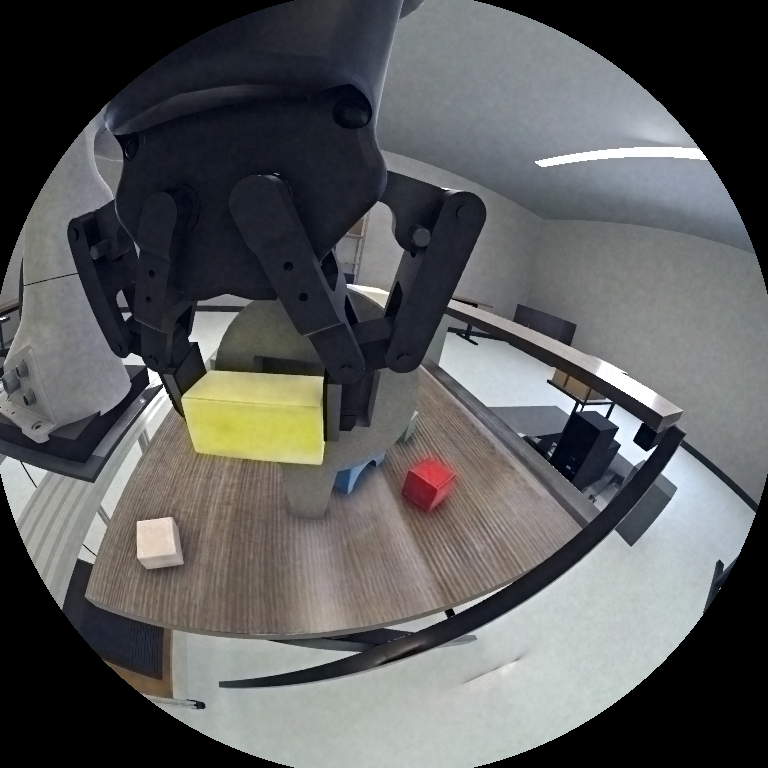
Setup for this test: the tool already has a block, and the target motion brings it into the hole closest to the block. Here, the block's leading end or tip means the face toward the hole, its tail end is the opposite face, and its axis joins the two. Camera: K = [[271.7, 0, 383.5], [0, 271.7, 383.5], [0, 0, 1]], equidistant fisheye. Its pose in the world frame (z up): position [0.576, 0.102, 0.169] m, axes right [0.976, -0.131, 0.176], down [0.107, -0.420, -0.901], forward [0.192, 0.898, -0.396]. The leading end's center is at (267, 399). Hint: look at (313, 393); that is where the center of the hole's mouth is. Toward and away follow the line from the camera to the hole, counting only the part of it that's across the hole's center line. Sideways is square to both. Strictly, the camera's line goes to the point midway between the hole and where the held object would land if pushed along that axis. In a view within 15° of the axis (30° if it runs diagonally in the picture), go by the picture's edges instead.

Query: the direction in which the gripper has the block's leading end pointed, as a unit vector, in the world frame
[0.00, 1.00, 0.02]
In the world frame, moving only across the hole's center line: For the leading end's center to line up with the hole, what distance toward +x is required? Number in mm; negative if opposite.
22.2
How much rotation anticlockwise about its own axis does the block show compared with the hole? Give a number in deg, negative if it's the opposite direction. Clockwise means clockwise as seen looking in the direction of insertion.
4.0
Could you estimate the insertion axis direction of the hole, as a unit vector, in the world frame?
[0.00, 1.00, 0.00]
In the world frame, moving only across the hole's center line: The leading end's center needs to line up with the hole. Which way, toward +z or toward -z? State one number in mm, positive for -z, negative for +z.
-1.8
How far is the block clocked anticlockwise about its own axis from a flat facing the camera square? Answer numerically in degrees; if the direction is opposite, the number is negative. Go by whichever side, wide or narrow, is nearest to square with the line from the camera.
27.7
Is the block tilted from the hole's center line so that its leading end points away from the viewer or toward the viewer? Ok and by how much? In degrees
toward, 1.0 degrees
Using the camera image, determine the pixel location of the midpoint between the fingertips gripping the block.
(263, 419)
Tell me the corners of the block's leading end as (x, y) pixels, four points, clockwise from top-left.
(210, 369), (328, 375), (326, 427), (218, 419)
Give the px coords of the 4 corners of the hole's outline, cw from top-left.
(253, 355), (381, 370), (370, 427), (254, 414)
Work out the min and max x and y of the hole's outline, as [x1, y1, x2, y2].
[253, 355, 381, 427]
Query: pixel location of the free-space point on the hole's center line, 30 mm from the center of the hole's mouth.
(306, 426)
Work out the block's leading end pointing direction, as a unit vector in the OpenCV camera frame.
[-0.13, -0.44, 0.89]
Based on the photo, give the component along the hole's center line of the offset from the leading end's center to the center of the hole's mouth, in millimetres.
7.9 mm
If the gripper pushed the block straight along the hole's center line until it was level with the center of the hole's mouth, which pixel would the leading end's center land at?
(271, 392)
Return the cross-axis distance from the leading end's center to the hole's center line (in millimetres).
22.3 mm
